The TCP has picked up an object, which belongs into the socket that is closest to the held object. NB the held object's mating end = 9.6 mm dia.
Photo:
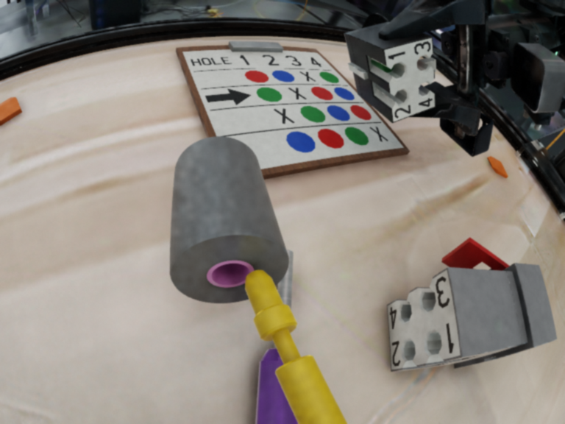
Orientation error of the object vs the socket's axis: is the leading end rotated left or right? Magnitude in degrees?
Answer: Left, 9 degrees
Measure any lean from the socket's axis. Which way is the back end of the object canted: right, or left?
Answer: It's canted right.
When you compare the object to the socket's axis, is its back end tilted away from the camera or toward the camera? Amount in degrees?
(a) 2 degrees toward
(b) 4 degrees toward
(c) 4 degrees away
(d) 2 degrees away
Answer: c
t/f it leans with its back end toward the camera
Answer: false
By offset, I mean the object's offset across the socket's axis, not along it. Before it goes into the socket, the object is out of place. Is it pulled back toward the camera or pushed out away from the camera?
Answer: Pulled back
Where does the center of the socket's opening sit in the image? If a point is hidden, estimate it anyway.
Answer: [230, 274]
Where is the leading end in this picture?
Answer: [254, 274]
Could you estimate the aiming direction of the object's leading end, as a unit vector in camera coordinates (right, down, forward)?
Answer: [-0.39, -0.70, 0.60]
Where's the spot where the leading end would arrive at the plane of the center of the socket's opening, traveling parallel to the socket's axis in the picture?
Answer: [253, 266]
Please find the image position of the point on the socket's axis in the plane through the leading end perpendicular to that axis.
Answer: [231, 282]
